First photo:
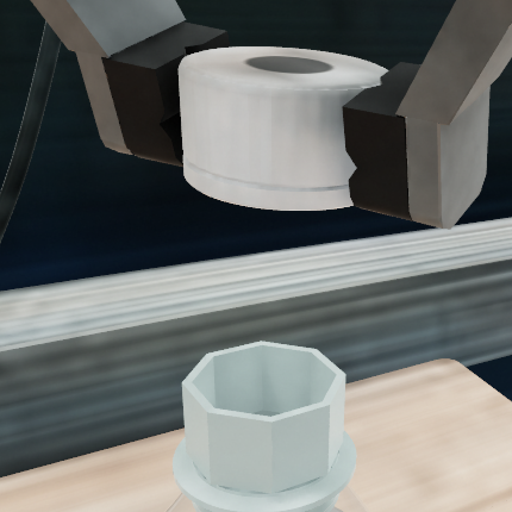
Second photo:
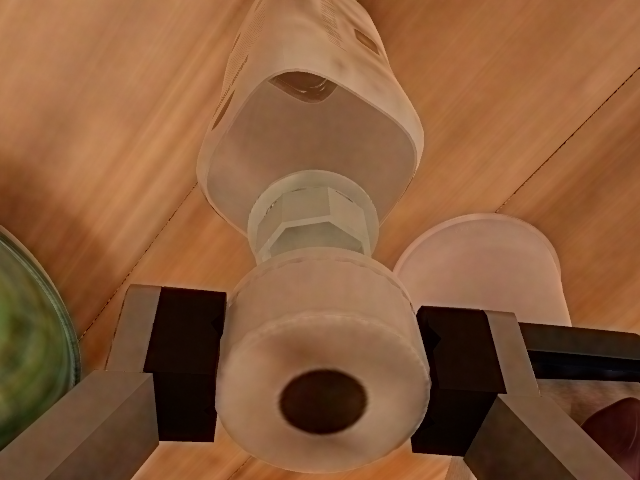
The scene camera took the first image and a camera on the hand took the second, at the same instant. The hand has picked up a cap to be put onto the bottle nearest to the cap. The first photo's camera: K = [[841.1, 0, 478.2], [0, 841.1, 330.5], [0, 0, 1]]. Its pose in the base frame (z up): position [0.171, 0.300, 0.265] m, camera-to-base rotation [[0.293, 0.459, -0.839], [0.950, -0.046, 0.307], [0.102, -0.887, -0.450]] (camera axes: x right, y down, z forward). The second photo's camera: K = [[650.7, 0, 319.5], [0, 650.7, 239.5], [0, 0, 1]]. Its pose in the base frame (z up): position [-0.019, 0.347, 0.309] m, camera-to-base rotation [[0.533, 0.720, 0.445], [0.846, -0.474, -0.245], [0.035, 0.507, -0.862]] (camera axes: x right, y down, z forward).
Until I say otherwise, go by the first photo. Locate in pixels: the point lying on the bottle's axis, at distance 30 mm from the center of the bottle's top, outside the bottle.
x=264, y=205
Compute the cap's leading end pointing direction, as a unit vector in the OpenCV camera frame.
[-0.10, 0.89, 0.45]
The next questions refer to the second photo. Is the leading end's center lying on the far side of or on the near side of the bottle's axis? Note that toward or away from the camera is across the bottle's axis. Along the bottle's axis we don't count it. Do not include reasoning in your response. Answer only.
Near side
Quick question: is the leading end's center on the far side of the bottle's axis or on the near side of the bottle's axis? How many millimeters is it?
Near side, 9.0 mm
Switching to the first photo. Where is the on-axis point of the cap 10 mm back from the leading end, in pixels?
x=289, y=114
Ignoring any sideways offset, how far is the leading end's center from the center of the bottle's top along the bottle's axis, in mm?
31.9 mm
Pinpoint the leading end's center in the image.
x=289, y=177
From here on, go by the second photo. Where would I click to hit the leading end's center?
x=319, y=326
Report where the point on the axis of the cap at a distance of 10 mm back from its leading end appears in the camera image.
x=321, y=367
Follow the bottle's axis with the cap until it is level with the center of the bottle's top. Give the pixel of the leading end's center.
x=313, y=231
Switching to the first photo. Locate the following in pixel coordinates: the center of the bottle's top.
x=266, y=377
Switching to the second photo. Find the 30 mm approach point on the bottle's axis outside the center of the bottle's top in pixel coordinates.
x=320, y=360
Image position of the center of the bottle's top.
x=315, y=267
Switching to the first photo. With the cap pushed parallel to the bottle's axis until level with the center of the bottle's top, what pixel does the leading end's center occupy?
x=289, y=353
